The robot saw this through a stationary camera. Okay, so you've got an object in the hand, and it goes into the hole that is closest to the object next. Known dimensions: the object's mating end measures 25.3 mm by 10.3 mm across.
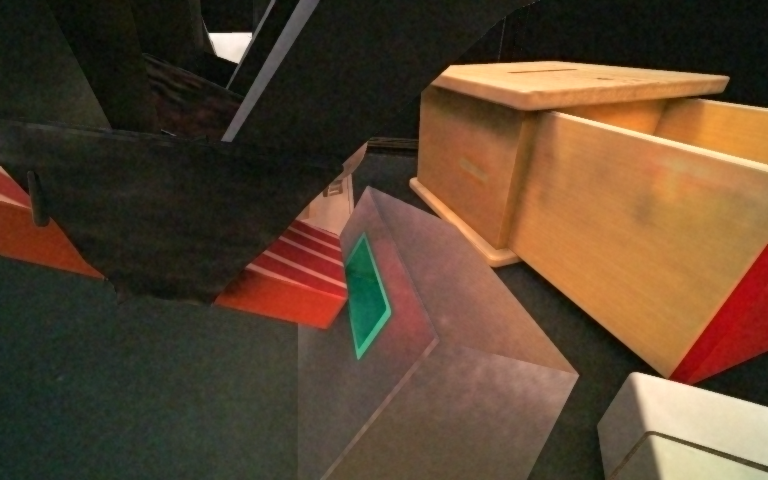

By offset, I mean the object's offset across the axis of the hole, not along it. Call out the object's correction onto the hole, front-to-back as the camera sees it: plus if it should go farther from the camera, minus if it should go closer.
-5.8 mm
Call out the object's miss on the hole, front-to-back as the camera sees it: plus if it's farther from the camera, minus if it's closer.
+5.8 mm
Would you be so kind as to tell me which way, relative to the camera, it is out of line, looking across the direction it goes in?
Away from the camera
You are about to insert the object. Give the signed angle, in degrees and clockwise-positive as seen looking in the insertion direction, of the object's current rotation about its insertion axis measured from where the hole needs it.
+2°
